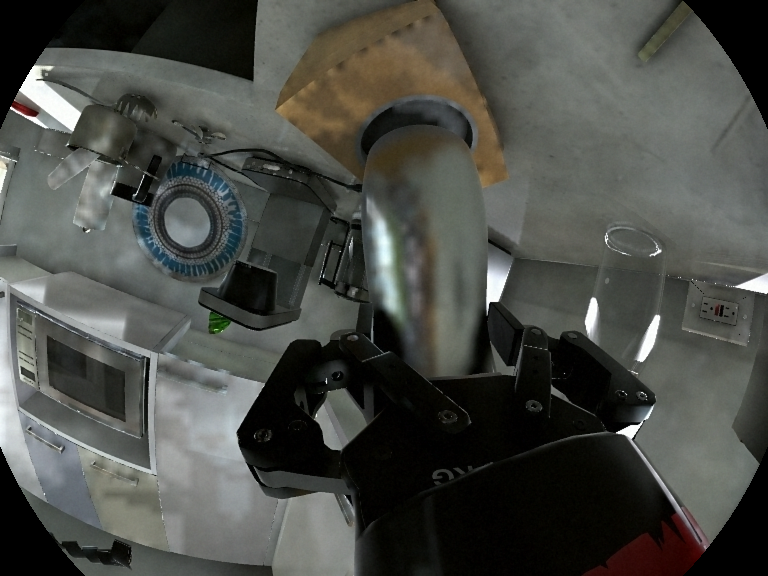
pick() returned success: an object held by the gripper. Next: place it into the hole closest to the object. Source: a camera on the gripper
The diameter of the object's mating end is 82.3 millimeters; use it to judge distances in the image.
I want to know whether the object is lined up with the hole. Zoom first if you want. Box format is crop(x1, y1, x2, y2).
crop(230, 60, 620, 450)
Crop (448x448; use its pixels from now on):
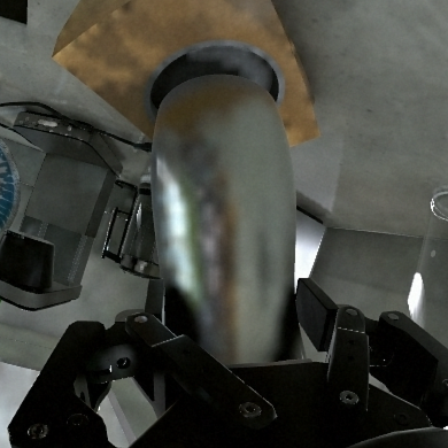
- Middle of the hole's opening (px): (215,98)
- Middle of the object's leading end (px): (217,114)
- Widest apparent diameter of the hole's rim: 130 px
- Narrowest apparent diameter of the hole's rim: 92 px
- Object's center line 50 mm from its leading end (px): (222,177)
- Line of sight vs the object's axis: 50°
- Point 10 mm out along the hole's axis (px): (218,108)
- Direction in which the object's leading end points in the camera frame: [0.00, -0.97, 0.25]
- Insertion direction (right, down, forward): [-0.10, -0.94, 0.34]
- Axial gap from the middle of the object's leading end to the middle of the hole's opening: 6.7 mm
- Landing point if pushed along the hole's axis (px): (215,107)
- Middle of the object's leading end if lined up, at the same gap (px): (217,105)
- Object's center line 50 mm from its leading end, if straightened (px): (231,173)
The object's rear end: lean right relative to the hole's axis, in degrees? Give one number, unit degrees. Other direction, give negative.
-7
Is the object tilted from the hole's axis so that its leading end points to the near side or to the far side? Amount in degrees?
Near side, 3°
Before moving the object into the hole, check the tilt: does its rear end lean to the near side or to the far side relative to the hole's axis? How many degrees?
Far side, 3°
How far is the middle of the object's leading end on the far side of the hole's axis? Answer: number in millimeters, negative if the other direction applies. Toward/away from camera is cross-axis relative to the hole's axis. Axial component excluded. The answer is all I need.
8.0
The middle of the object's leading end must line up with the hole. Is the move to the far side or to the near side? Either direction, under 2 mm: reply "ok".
Near side
